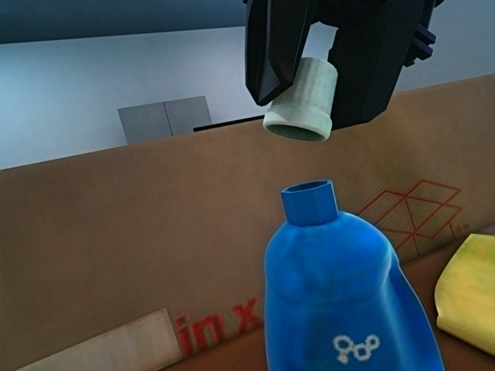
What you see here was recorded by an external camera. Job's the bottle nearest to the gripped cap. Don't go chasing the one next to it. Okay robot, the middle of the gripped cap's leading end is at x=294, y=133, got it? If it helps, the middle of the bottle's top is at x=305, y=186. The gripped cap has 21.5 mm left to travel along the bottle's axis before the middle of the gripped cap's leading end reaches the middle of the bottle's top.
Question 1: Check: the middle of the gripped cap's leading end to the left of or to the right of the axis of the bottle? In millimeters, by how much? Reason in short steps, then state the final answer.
Lower end at x=294, y=133, bottle at x=305, y=186
Gap along the axis ≈ 21.5 mm
Pushed straight on, it lands at x=305, y=186
Its miss has a component of 0.3 px right
Scale that way ≈ 2.58 px/mm
Offset = 0.3 / 2.58 = 0.1 mm
Answer: 0.1 mm right
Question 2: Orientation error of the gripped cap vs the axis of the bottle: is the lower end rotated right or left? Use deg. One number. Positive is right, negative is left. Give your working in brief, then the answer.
Lower end at x=294, y=133
20 mm back along its center line: x=307, y=82
If it were straight, that would be at x=282, y=82
The difference has a component of 24.8 px right
At about 2.77 px/mm, that's 24.8 / 2.77 = 9.0 mm
Its tail end leans asin(9.0 / 20) = 27° that way, so its lower end points left
Answer: -27
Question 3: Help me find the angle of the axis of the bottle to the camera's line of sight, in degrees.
81
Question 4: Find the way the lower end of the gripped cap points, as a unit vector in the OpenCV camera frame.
[-0.23, 0.97, 0.10]
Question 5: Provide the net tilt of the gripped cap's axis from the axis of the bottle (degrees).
27
